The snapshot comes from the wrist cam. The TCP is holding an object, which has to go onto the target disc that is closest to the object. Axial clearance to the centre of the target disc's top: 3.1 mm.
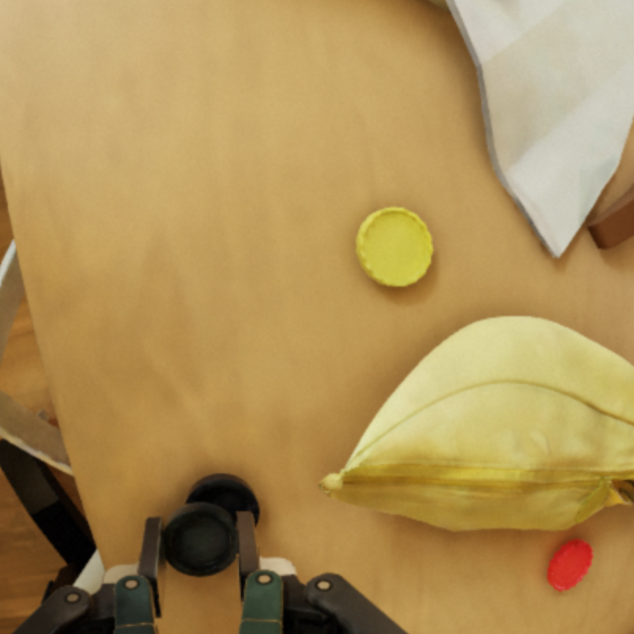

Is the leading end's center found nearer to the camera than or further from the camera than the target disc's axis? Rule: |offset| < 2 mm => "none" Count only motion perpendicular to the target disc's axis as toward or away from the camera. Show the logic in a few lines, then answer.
Leading end at [200, 536], target disc at [221, 514]
Gap along the axis ≈ 3.1 mm
Pushed straight on, it lands at [200, 532]
Its miss has a component of 16.2 px further from the camera
Scale that way ≈ 2.13 px/mm
Offset = 16.2 / 2.13 = 7.6 mm
Answer: further

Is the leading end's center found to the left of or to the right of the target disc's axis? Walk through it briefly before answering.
Leading end at [200, 536], target disc at [221, 514]
Gap along the axis ≈ 3.1 mm
Pushed straight on, it lands at [200, 532]
Its miss has a component of 22.6 px to the left
Scale that way ≈ 2.43 px/mm
Offset = 22.6 / 2.43 = 9.3 mm
Answer: left
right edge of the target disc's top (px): [260, 511]
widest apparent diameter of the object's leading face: 77 px
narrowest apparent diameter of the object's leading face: 66 px
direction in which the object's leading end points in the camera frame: [-0.05, -0.19, 0.98]
